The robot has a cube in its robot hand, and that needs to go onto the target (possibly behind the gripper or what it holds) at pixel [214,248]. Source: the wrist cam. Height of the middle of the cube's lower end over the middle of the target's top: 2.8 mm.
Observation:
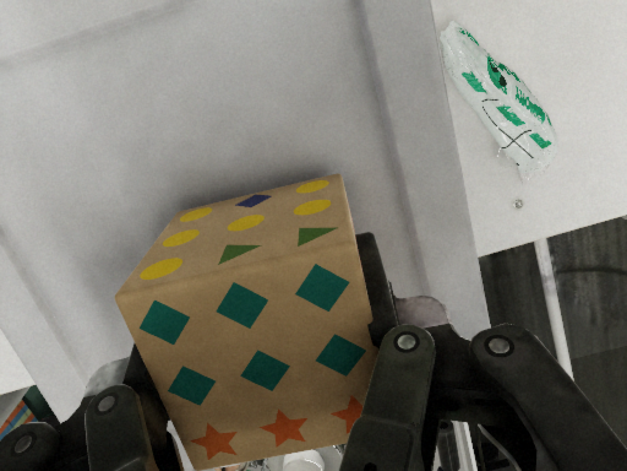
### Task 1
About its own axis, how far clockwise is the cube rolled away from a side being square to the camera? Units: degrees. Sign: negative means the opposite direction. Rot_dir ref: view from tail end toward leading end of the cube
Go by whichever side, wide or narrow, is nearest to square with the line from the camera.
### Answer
-23
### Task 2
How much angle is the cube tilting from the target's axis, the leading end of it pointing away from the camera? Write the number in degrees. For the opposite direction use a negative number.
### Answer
0
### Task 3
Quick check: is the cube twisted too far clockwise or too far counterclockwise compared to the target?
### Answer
clockwise
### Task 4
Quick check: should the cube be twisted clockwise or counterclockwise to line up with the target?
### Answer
counterclockwise
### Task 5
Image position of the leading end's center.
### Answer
(279, 266)
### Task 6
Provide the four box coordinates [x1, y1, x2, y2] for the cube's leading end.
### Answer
[175, 171, 374, 348]
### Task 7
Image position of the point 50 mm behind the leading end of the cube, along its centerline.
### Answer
(267, 351)
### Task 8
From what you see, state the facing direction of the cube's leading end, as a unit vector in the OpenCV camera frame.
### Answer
[0.00, -0.39, 0.92]
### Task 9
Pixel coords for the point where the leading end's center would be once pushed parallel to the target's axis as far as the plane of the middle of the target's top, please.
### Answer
(280, 263)
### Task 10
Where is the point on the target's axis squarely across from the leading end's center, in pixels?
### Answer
(212, 252)
